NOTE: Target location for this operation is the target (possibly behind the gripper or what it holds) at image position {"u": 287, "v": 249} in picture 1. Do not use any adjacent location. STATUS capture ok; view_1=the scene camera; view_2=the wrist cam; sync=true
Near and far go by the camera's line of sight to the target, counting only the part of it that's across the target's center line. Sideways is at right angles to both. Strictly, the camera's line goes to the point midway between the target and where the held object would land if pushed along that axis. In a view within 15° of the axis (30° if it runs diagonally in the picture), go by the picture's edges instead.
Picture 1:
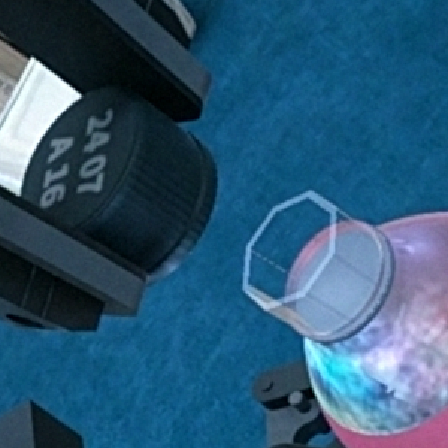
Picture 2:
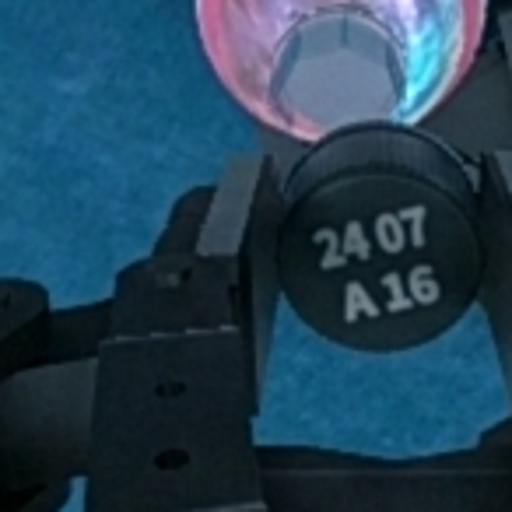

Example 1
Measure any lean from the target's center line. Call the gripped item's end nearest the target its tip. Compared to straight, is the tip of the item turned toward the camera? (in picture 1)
No
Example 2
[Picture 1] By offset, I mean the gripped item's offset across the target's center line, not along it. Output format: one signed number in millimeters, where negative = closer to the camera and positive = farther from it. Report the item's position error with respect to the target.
1.5
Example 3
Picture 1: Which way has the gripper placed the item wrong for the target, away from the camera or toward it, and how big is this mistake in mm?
Away from the camera, 1.5 mm.
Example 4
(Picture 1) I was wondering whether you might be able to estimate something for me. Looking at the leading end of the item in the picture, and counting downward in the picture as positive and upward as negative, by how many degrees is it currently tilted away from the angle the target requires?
+3°
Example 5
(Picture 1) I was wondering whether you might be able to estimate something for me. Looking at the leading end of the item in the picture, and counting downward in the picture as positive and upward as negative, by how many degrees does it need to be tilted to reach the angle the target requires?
-3°
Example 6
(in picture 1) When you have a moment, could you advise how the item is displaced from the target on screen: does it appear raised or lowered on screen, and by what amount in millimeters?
Lowered, 7.7 mm
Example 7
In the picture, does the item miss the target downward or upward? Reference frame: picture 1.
It misses downward in the picture.
